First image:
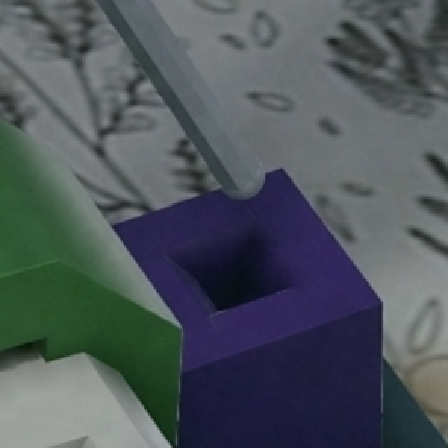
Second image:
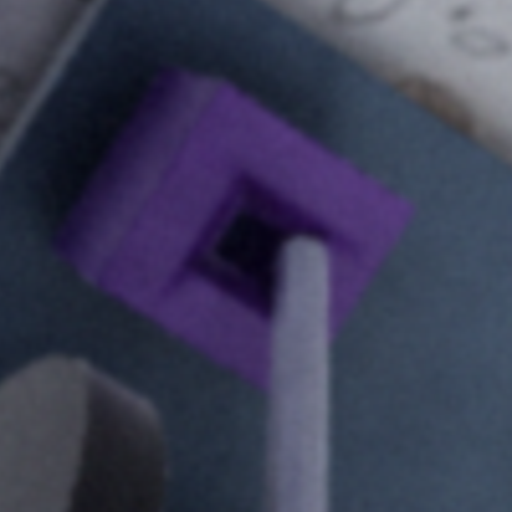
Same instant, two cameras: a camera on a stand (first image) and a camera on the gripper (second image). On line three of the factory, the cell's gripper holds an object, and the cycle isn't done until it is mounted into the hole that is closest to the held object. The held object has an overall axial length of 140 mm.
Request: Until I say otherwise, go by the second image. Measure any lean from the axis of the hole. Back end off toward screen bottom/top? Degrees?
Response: Toward screen bottom, 19.7°
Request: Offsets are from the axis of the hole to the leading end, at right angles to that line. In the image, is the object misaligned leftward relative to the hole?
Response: No
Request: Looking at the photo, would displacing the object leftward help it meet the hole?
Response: Yes
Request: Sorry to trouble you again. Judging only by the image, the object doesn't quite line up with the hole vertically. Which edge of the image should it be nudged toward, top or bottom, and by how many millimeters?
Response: Bottom, 0.8 mm
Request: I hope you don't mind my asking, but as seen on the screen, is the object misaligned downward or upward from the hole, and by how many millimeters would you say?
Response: Upward, 0.8 mm
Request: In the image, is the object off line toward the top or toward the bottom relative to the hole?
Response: Toward the top
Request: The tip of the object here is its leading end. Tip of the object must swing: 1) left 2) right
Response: 1
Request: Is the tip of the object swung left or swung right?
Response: It's swung right.
